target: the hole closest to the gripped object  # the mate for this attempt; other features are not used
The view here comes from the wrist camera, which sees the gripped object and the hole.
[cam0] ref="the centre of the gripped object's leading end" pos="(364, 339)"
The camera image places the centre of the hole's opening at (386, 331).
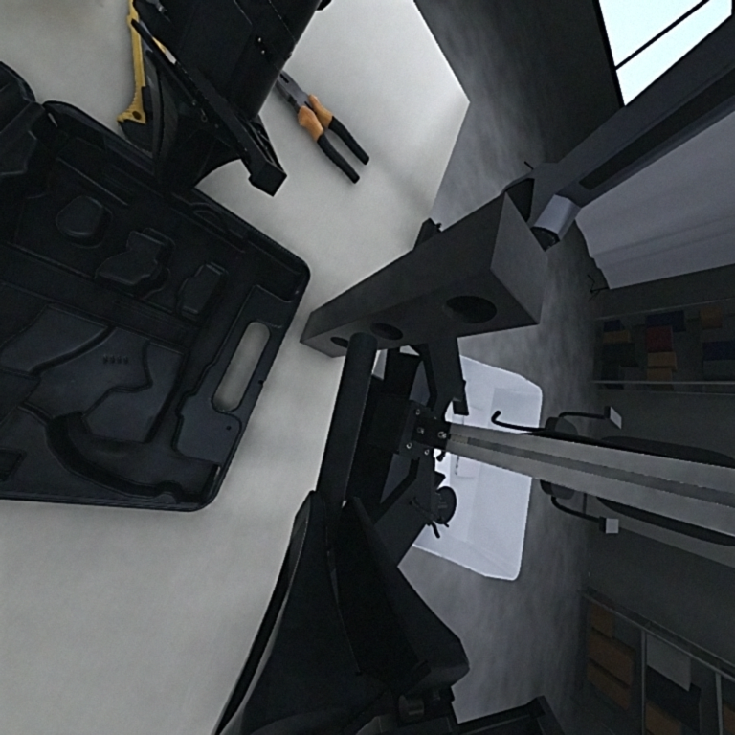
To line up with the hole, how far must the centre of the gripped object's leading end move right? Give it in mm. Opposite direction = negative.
14
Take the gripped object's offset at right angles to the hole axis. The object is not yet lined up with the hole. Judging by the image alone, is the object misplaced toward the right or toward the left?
Toward the left
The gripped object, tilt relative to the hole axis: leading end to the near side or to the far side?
far side
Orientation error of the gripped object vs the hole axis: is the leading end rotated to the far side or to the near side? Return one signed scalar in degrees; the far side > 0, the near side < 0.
14
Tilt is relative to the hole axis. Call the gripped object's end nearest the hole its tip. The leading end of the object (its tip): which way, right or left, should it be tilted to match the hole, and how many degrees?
Right, 5°
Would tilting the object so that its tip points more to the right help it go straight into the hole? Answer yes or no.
yes
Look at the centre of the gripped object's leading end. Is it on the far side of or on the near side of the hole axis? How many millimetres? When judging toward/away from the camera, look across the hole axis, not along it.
near side, 3 mm
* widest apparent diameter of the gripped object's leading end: 29 px
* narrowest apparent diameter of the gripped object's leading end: 16 px
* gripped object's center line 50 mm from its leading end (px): (350, 400)
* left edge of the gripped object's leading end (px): (350, 336)
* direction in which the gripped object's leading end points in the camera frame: [0.18, -0.86, 0.47]
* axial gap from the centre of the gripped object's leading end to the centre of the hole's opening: 13 mm
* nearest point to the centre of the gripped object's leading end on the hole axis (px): (381, 346)
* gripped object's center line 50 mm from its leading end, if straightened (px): (343, 402)
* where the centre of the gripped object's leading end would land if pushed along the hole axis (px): (369, 324)
